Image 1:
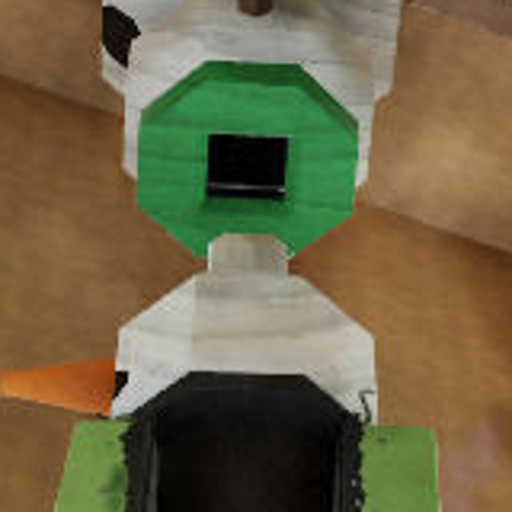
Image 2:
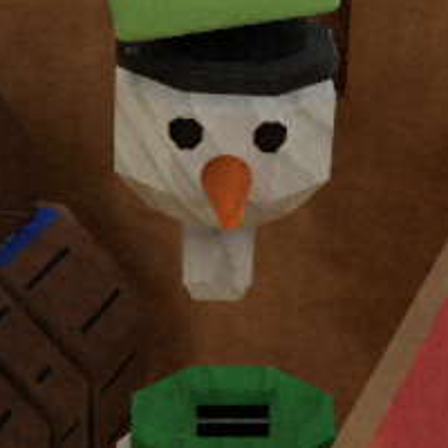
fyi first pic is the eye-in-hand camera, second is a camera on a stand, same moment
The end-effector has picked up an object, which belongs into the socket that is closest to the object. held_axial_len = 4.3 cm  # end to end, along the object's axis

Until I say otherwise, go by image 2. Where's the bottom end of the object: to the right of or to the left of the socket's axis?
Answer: Left
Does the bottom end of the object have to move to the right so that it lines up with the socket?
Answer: Yes
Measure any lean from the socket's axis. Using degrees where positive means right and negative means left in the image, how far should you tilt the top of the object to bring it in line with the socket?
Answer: -1.6°
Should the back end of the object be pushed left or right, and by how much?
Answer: Left, 1.6°
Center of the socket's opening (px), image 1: (246, 174)
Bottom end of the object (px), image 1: (247, 253)
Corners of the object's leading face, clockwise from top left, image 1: (216, 227), (281, 229), (278, 278), (214, 276)
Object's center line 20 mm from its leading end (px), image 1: (244, 394)
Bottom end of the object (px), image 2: (215, 291)
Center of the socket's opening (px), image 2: (233, 413)
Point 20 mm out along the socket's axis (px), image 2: (236, 267)
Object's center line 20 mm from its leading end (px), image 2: (222, 133)
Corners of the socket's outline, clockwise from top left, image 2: (191, 392), (273, 393), (277, 434), (191, 434)
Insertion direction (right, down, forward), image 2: [-0.08, 0.87, 0.48]
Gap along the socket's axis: 17 mm
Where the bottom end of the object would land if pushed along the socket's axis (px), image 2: (213, 412)
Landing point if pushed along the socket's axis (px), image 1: (249, 156)
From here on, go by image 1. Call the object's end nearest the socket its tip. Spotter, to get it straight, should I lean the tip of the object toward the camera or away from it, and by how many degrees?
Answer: Away from the camera, 1.6°
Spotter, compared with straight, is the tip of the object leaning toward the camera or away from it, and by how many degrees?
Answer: Toward the camera, 1.6°
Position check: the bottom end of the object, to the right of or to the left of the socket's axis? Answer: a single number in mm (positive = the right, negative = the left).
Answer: 0
